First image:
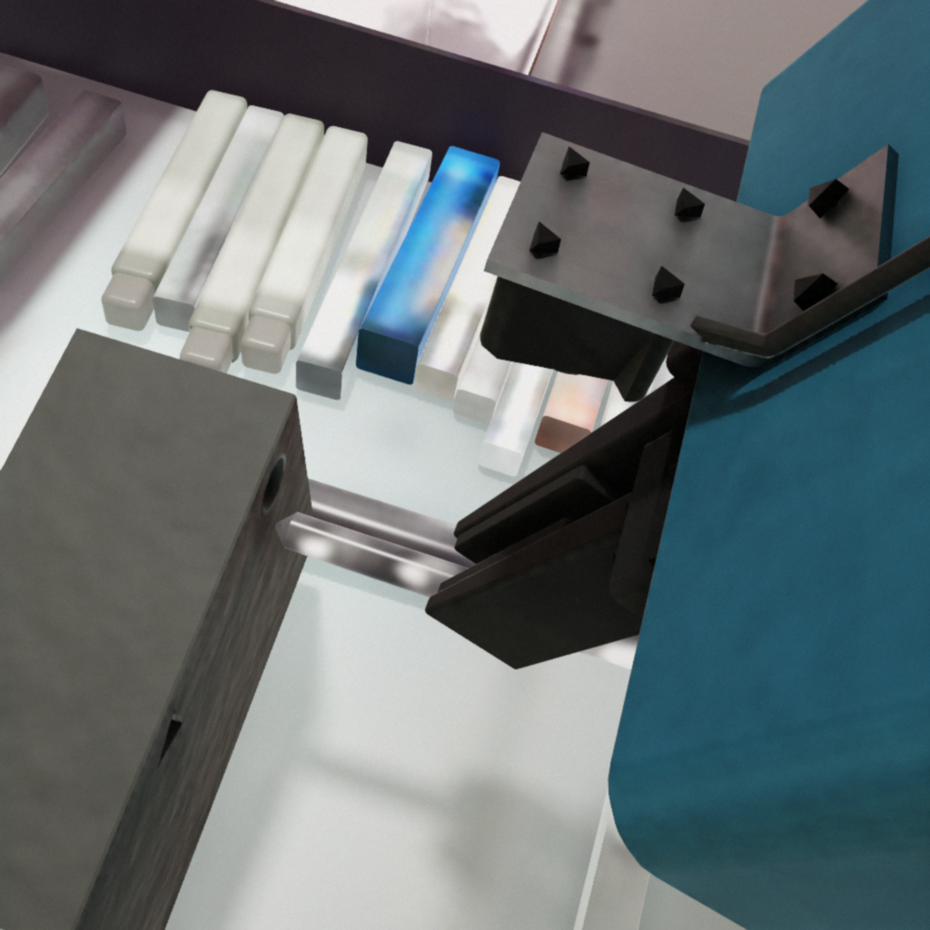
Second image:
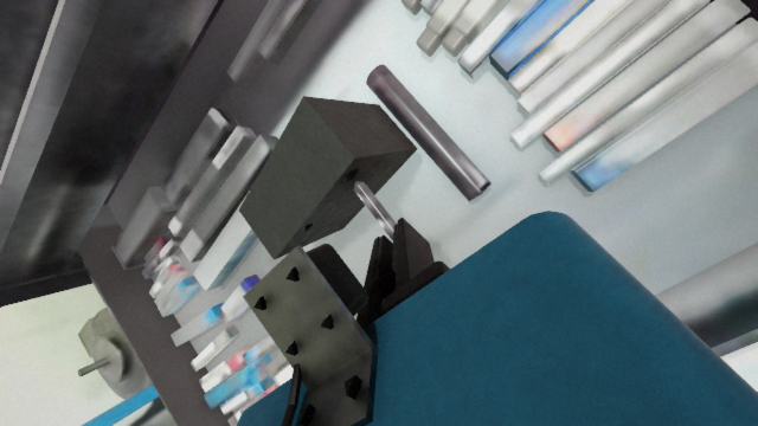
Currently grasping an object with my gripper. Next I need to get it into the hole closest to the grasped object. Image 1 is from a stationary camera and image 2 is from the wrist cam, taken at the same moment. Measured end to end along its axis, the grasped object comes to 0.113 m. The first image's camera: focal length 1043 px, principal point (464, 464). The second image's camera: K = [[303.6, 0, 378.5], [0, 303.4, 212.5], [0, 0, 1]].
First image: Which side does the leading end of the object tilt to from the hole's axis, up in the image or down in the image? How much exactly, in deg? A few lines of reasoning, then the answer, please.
Leading end at (275, 525)
50 mm back along its center line: (505, 601)
If it were straight, that would be at (506, 596)
The difference has a component of 5.1 px down in the image
At about 4.9 px/mm, that's 5.1 / 4.9 = 1.0 mm
Its tail end leans asin(1.0 / 50) = 1° that way, so its leading end points up in the image
So: 1 deg up
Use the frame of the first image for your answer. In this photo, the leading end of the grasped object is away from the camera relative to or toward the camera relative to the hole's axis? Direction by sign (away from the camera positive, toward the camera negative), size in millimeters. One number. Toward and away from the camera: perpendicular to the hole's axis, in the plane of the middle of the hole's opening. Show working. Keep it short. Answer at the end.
The first image: leading end at (275, 525), hole at (273, 484)
The second image: leading end at (355, 181), hole at (350, 175)
Let g be the gap along the axis, d the offset away from the first image's camera, and s the offset downward in the first image
s ≈ 7.8 mm
In the first image it looks 3.0 mm out along the axis: 0.98 g + 0.21 d = 3.0
In the second image it looks -0.2 mm across the axis (right is positive): 0.79 d - 0.62 s = -0.2
Solving: g = 1.8 mm, d = 5.9 mm
So: 5.9
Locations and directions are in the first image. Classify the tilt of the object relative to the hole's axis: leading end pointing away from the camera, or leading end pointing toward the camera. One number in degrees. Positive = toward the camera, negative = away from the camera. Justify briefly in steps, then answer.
If it were straight, the object would be seen about 79° from end-on
It's seen about 78° from end-on
Its tail end leans 79 - 78 = 1° toward the camera, so its leading end points away from the camera
So: -1
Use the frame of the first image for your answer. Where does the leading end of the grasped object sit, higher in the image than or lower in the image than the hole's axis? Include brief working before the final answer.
Leading end at (275, 525), hole at (273, 484)
Gap along the axis ≈ 1.9 mm
Pushed straight in, it lands at (267, 522)
Its miss has a component of 38.1 px down in the image
Scale that way ≈ 4.9 px/mm
Offset = 38.1 / 4.9 = 7.8 mm
So: lower
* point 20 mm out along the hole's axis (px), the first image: (367, 513)
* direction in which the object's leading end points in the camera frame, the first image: [-0.95, -0.31, 0.06]
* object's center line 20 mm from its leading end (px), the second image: (375, 207)
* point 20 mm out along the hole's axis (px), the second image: (372, 201)
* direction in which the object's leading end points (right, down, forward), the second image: [-0.60, -0.78, 0.16]
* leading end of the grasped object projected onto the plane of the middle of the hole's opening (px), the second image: (353, 179)
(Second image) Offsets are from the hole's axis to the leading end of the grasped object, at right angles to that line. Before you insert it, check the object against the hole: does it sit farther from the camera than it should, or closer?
Farther
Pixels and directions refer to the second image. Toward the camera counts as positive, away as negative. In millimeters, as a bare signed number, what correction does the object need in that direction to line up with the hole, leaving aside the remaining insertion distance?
9.7
